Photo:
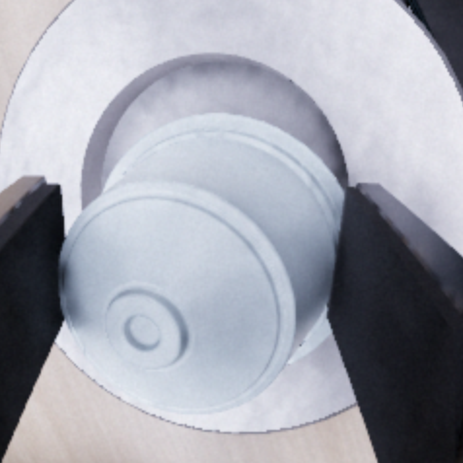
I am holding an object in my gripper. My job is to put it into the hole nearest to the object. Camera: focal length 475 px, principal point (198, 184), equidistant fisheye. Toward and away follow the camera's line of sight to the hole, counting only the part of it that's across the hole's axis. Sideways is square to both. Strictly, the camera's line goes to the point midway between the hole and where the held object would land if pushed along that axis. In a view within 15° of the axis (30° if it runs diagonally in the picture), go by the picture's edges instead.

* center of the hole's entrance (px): (203, 196)
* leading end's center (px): (219, 252)
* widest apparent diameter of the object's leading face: 269 px
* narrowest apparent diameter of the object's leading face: 247 px
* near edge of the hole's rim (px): (330, 123)
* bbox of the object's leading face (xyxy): [99, 113, 359, 370]
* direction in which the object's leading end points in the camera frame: [0.32, -0.17, 0.93]
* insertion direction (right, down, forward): [0.31, -0.08, 0.95]
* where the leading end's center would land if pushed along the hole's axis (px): (226, 247)
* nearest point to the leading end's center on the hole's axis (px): (196, 198)
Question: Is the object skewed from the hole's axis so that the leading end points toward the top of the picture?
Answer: yes
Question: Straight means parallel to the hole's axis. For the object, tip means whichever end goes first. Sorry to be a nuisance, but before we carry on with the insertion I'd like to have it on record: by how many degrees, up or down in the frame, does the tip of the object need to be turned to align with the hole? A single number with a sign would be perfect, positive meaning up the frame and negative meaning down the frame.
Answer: -4°
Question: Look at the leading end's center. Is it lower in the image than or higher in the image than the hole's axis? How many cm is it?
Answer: 1.15 cm lower
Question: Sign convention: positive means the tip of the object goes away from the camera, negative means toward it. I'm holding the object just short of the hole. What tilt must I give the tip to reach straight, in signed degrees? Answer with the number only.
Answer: 3
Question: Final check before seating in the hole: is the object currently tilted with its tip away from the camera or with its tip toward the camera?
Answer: It is tilted with its tip 3° toward the camera.
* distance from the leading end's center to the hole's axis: 1.15 cm
